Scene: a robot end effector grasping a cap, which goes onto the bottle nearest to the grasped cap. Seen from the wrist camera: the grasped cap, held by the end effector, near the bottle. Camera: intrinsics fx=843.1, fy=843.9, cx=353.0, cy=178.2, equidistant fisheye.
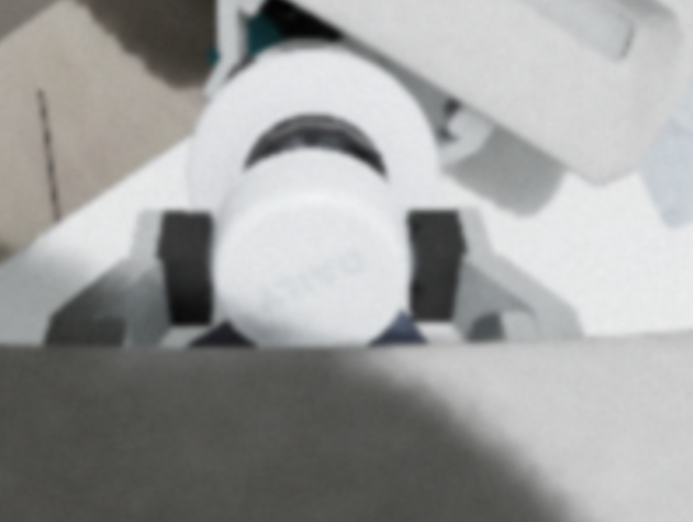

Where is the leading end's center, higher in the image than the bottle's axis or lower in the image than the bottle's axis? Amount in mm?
Lower, 4.5 mm
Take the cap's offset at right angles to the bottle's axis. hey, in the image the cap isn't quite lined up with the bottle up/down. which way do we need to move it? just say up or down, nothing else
up
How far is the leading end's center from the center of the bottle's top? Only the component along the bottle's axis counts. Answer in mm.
Hard to tell when looking along the axis: roughly 9 to 28 mm. A look from the side would settle it.
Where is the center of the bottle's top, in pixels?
[315, 202]
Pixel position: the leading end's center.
[310, 236]
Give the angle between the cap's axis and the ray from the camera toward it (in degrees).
29 degrees
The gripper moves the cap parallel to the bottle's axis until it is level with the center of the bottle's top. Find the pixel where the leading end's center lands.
[309, 222]
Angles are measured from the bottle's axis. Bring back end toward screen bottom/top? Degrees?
Toward screen top, 14°
